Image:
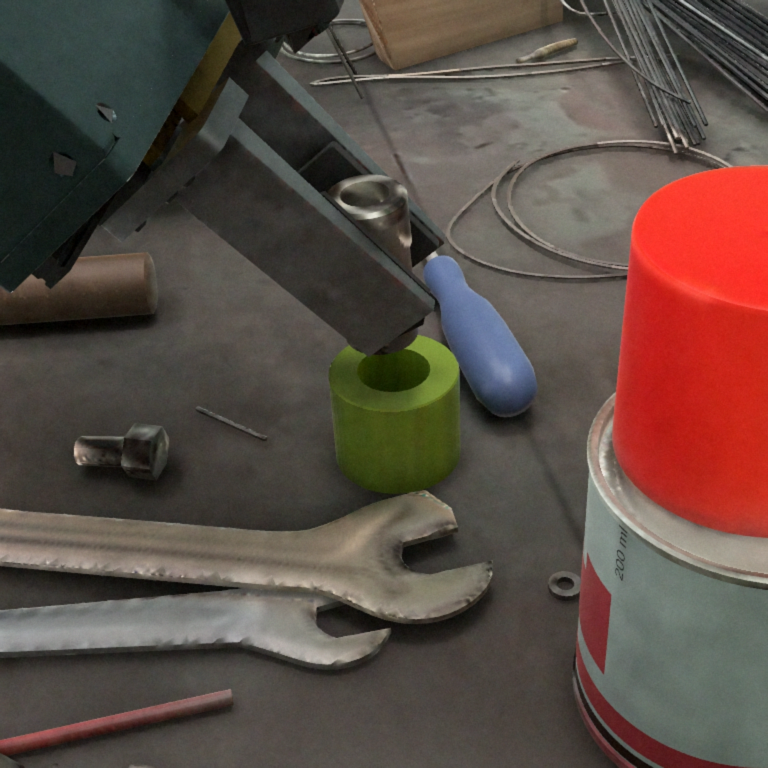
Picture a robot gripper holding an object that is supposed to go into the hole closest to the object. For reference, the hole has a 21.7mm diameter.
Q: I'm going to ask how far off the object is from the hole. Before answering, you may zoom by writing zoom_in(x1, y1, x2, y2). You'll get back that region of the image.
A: zoom_in(170, 160, 580, 570)
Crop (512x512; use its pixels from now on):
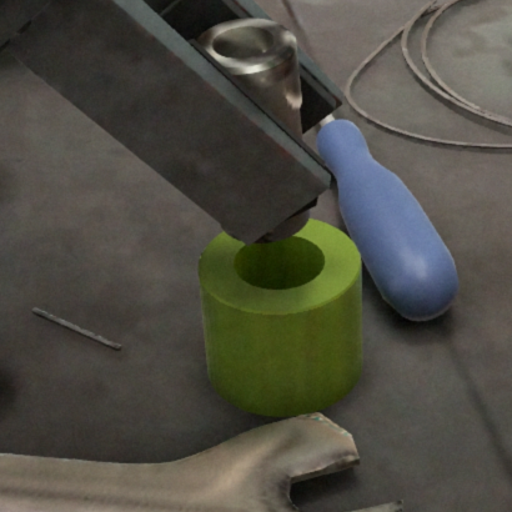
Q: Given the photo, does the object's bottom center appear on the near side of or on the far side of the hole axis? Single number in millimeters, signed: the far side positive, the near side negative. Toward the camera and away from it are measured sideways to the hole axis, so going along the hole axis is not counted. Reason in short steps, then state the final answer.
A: Bottom at (264, 215), hole at (279, 261)
Gap along the axis ≈ 19.9 mm
Pushed straight in, it lands at (269, 286)
Its miss has a component of 23.7 px to the near side
Scale that way ≈ 2.57 px/mm
Offset = 23.7 / 2.57 = 9.2 mm
Final answer: -9.2
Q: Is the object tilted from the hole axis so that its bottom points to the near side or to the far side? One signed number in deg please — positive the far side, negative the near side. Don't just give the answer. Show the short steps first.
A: Bottom at (264, 215)
30 mm back along its center line: (251, 101)
If it were straight, that would be at (257, 98)
The difference has a component of 2.4 px to the near side
At about 2.41 px/mm, that's 2.4 / 2.41 = 1.0 mm
Its top leans asin(1.0 / 30) = 2° that way, so its bottom points to the far side
Final answer: 2
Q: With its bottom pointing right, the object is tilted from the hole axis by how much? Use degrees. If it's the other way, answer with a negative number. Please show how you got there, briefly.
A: Bottom at (264, 215)
30 mm back along its center line: (251, 101)
If it were straight, that would be at (257, 98)
The difference has a component of 6.3 px left
At about 4.75 px/mm, that's 6.3 / 4.75 = 1.3 mm
Its top leans asin(1.3 / 30) = 2° that way, so its bottom points right
Final answer: 2
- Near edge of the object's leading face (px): (266, 243)
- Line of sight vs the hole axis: 54°
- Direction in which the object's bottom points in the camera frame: [0.09, 0.77, 0.63]
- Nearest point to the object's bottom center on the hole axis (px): (275, 191)
